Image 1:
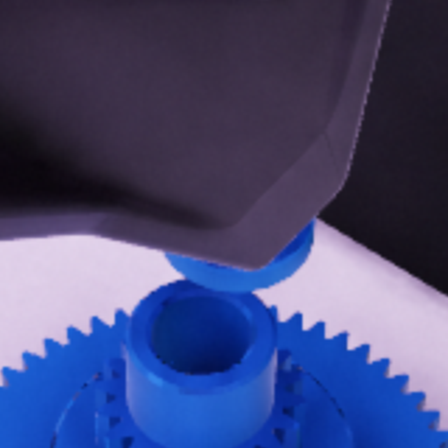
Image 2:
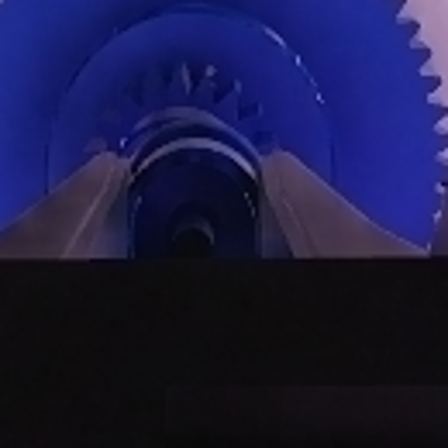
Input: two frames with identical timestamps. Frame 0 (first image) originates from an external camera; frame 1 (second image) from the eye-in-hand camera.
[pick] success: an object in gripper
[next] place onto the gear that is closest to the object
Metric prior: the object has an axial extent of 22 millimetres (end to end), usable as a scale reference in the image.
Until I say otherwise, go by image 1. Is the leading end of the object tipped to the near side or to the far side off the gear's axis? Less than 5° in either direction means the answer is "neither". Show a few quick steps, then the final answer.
If it were straight, the object would be seen about 42° from end-on
It's seen about 41° from end-on
Its tail end leans 42 - 41 = 1° to the near side, so its leading end points to the far side
Final answer: neither
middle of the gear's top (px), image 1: [201, 331]
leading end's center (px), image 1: [236, 235]
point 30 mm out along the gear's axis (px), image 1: [204, 117]
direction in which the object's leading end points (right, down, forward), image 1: [-0.09, 0.67, 0.74]
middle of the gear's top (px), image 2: [175, 204]
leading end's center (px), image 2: [196, 207]
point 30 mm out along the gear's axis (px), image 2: [160, 265]
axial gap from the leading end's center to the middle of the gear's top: 15.8 mm
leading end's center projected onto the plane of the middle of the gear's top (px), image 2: [201, 179]
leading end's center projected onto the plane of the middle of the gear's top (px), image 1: [232, 341]
